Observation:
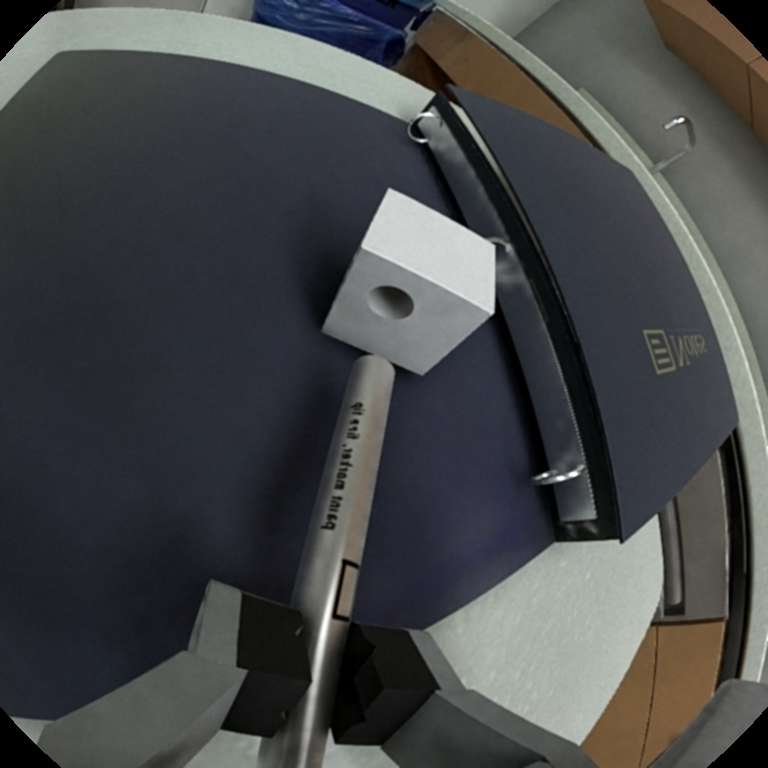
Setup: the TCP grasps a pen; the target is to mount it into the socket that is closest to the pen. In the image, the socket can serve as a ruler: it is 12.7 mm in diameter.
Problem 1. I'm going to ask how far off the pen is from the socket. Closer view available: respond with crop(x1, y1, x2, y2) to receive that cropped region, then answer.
crop(220, 210, 550, 540)
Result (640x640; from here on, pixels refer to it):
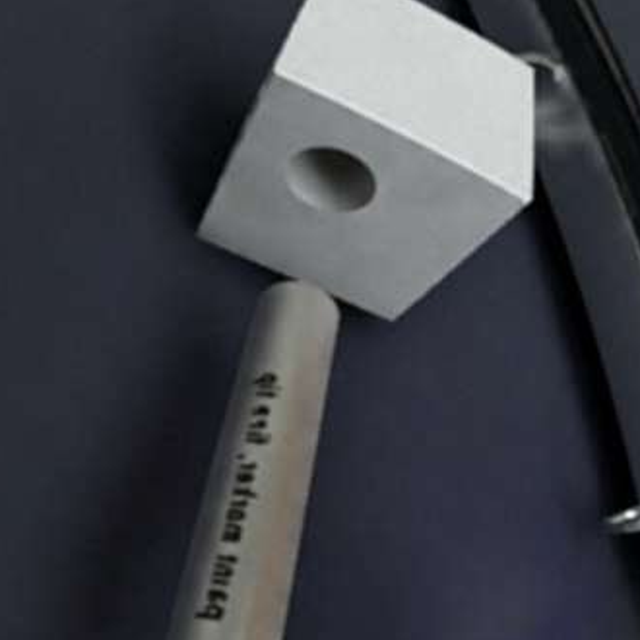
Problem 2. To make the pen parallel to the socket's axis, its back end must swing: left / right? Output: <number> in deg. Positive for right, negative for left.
-2
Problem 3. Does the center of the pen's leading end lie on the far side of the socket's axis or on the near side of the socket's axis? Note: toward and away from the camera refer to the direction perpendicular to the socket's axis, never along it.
Far side
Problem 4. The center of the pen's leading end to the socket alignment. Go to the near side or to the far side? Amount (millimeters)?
Near side, 7 mm
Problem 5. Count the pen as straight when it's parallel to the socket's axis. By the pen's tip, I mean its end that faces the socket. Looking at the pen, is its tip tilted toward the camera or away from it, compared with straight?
away
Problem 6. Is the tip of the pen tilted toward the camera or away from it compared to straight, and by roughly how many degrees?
Away from the camera, 12°
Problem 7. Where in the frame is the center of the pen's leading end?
(299, 306)
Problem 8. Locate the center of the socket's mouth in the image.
(330, 181)
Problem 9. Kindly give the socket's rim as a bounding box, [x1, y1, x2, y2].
[285, 146, 376, 212]
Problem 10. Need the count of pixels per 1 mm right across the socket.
7.3
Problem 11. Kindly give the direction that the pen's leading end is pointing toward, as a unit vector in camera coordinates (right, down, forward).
[0.14, -0.73, 0.66]
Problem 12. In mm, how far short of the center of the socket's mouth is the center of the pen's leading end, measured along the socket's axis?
16 mm
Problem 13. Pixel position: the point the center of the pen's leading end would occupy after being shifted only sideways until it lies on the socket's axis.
(302, 274)
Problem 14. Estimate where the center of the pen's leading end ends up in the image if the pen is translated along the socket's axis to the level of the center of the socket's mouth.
(325, 215)
